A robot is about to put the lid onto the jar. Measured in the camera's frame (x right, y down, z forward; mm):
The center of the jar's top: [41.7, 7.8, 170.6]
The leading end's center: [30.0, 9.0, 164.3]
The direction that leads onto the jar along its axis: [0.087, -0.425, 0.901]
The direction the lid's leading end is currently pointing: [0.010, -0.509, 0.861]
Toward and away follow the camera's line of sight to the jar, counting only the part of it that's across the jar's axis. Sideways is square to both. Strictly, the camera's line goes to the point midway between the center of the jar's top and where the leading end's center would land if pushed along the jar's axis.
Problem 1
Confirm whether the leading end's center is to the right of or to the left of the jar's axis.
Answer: left

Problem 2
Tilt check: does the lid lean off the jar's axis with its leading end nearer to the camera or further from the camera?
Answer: nearer

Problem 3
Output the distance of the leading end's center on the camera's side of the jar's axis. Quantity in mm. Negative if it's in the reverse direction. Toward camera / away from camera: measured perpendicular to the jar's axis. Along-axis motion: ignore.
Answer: 4.7

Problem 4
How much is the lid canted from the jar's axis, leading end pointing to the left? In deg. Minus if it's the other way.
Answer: 3
